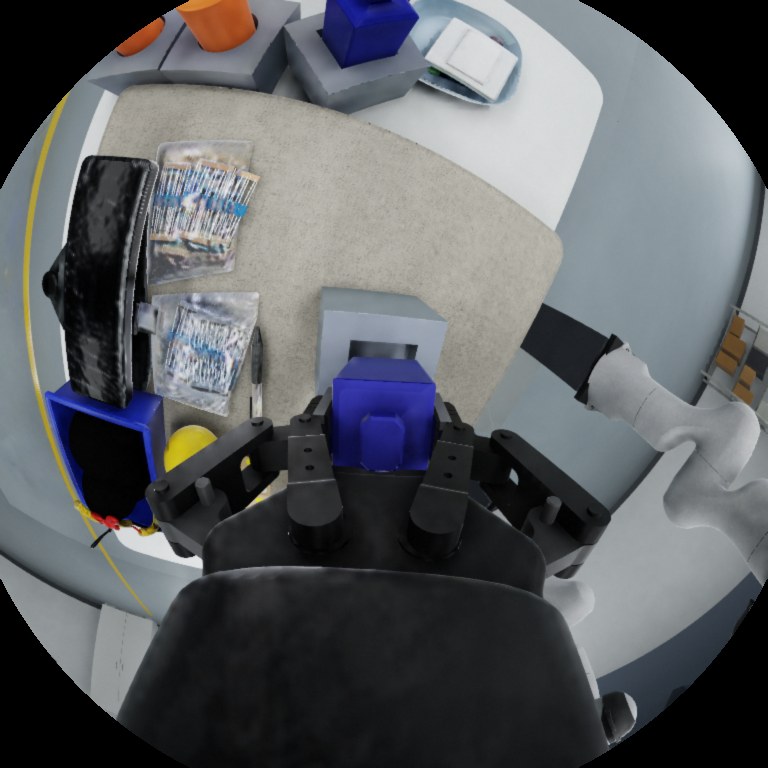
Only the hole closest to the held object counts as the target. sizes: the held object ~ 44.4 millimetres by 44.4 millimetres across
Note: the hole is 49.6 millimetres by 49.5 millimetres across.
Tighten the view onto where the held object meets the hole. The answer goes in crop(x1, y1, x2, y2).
crop(250, 260, 560, 570)
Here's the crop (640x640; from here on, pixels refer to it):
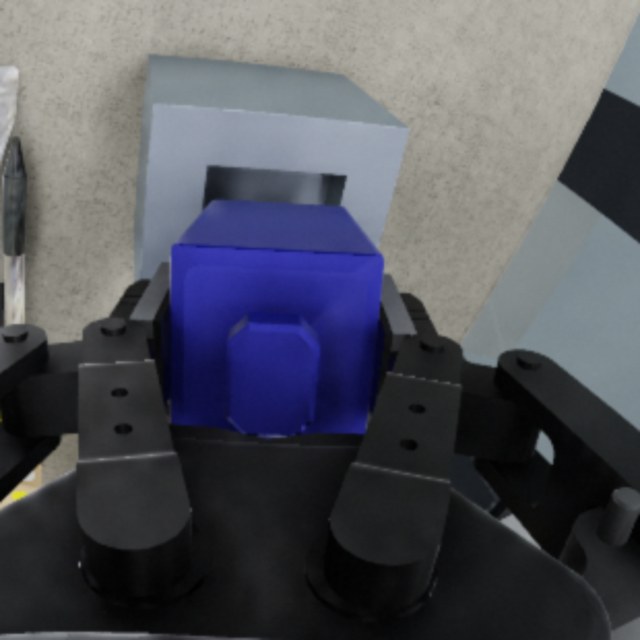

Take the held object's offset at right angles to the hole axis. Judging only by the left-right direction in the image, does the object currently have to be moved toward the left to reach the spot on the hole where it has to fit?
No

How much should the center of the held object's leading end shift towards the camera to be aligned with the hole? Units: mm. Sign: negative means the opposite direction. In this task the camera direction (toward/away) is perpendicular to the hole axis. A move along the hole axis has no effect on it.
3.3

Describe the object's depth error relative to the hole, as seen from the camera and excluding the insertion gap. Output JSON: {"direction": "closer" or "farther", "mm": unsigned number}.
{"direction": "farther", "mm": 3.3}

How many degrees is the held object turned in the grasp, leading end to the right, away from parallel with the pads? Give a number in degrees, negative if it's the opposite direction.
-1

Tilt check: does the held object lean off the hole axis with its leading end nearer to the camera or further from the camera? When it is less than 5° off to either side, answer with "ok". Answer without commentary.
Further

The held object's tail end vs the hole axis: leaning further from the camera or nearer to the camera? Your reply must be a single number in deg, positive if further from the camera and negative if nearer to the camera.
-23

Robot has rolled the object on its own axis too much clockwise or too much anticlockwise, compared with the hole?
anticlockwise

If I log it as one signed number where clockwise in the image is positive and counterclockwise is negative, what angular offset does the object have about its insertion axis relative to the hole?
-4°
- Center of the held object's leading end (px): [275, 268]
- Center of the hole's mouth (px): [267, 233]
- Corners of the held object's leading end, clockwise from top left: [211, 198], [346, 206], [336, 334], [207, 327]
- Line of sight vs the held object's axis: 13°
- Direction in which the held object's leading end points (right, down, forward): [0.01, -0.21, 0.98]
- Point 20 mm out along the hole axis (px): [280, 263]
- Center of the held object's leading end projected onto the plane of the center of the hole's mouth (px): [265, 243]
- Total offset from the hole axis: 4.0 mm
